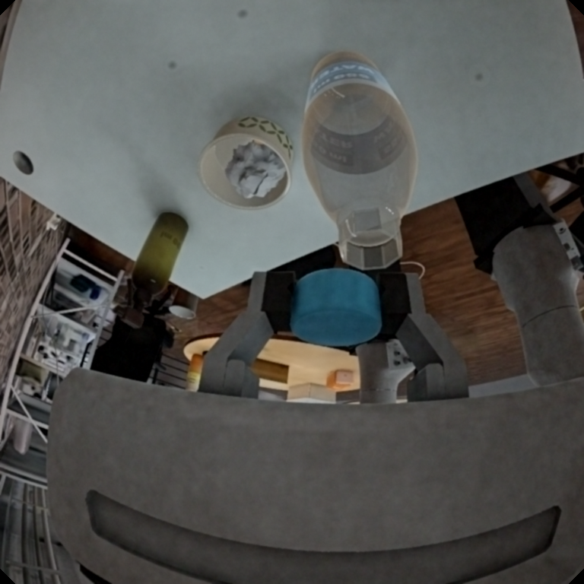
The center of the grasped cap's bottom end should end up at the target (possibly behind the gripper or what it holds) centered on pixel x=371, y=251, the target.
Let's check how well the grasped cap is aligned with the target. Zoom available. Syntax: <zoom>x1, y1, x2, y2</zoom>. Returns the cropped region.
<zoom>250, 190, 450, 390</zoom>
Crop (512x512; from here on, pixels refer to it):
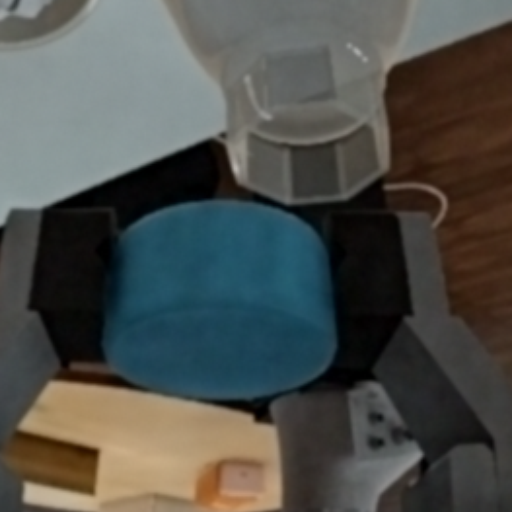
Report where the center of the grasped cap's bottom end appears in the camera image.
x=219, y=263
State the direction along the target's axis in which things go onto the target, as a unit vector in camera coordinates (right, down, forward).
[0.10, -0.86, 0.49]
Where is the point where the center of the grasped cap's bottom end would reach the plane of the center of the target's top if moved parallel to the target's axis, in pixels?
x=221, y=170
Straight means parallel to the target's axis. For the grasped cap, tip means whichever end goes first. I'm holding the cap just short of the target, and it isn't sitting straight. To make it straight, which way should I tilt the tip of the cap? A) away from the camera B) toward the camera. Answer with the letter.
B
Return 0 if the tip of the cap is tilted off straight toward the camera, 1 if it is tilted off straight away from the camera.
1
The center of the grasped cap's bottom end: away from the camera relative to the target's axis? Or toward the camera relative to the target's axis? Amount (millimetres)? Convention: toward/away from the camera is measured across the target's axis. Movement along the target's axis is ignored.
2.8 mm away
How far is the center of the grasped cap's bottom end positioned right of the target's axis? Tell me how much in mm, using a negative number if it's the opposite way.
-13.6
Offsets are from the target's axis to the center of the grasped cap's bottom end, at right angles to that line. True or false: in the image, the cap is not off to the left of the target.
False
